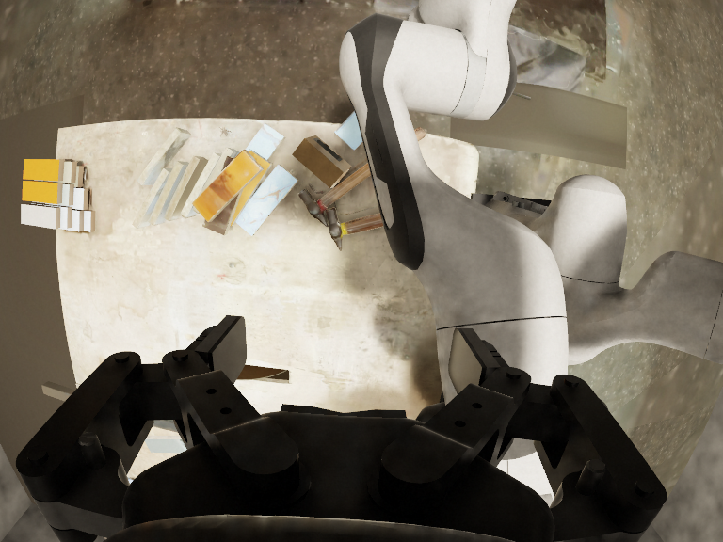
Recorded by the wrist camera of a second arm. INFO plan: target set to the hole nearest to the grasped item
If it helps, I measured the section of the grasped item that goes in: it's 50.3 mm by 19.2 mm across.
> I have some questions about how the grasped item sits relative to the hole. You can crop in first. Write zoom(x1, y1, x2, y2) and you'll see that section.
zoom(290, 100, 390, 200)
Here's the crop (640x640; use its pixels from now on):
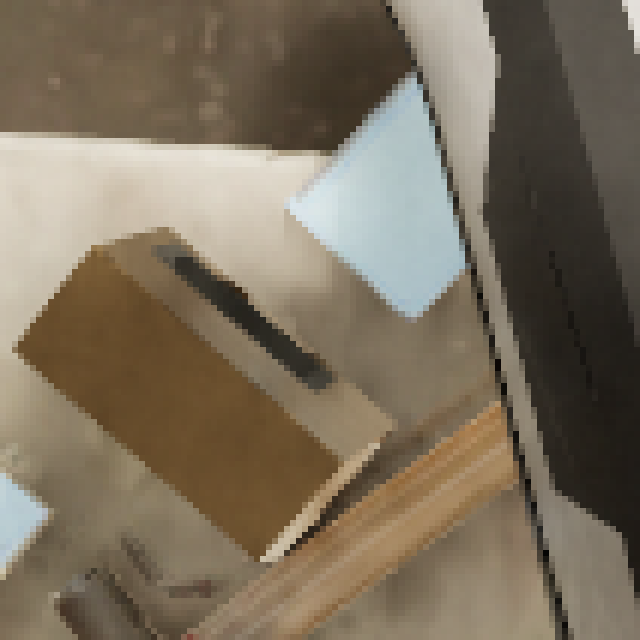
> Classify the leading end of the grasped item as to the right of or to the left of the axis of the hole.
right
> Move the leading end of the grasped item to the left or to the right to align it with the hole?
left
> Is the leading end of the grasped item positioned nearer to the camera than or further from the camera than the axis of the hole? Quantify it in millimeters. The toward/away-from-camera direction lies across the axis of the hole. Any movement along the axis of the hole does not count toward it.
Can't tell exactly from this view: probably between 3 mm nearer and 24 mm further. A closer look or another angle would help.
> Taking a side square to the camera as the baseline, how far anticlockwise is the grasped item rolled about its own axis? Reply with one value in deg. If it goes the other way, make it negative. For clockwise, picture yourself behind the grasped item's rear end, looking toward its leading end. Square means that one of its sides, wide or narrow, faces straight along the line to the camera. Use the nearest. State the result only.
-5
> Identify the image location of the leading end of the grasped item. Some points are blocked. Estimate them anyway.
[354, 260]
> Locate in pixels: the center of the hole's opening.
[244, 315]
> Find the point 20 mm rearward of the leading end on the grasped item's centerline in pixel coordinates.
[400, 213]
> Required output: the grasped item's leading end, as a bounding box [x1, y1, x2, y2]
[284, 199, 423, 324]
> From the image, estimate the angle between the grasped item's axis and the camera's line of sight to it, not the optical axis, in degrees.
75
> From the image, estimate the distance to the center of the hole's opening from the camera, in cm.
70.9 cm
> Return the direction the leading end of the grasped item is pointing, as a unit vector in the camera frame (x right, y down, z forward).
[-0.67, 0.59, 0.45]
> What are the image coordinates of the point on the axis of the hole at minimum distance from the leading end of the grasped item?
[313, 233]
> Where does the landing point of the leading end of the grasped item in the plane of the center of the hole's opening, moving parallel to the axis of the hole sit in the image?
[285, 341]
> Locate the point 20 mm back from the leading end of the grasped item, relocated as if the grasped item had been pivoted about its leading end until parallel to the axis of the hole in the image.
[398, 210]
